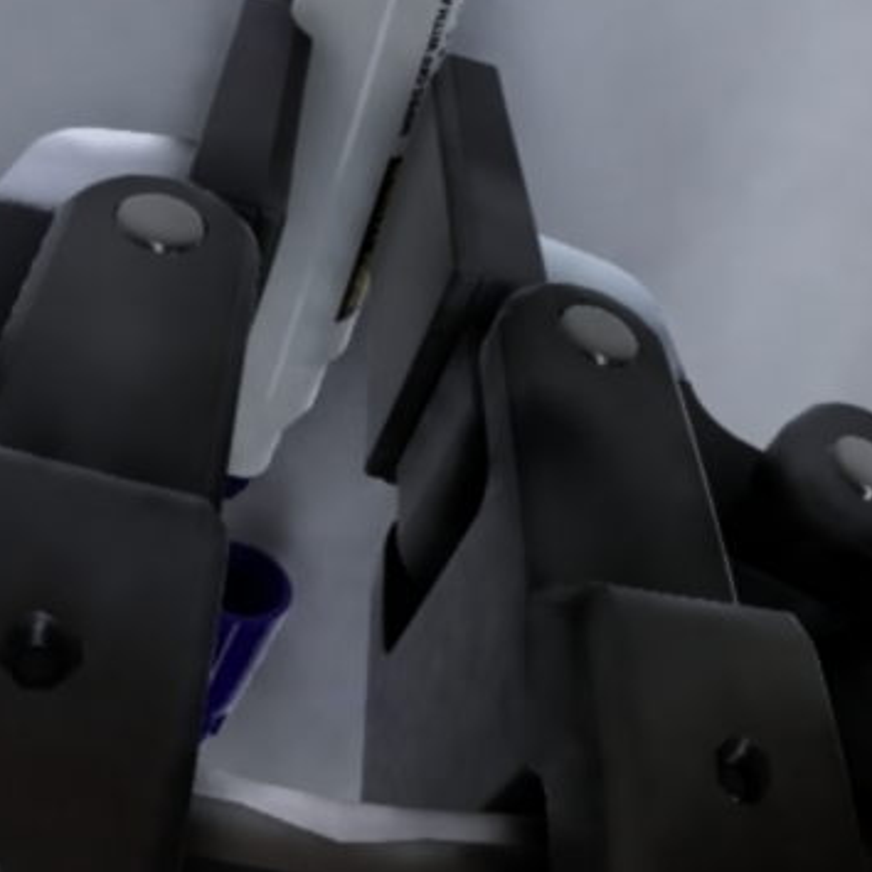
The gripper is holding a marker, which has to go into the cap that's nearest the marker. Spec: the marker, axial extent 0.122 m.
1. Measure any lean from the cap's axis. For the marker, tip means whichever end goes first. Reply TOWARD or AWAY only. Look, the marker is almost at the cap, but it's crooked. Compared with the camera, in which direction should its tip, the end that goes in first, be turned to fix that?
TOWARD

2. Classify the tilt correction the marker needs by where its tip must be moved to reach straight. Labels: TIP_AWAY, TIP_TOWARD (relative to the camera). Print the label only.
TIP_TOWARD

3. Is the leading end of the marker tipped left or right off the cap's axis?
Right

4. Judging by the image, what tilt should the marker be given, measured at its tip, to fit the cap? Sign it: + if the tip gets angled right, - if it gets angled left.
-3°

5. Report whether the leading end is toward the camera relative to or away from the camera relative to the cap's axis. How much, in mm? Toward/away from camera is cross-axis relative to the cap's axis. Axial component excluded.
Toward, 3.9 mm
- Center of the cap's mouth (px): (239, 579)
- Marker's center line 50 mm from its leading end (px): (333, 150)
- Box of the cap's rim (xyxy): [193, 545, 284, 616]
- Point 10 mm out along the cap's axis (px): (261, 531)
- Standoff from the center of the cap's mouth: 16.7 mm
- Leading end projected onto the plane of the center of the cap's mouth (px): (191, 581)
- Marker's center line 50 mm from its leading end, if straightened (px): (363, 141)
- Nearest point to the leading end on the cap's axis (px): (276, 495)
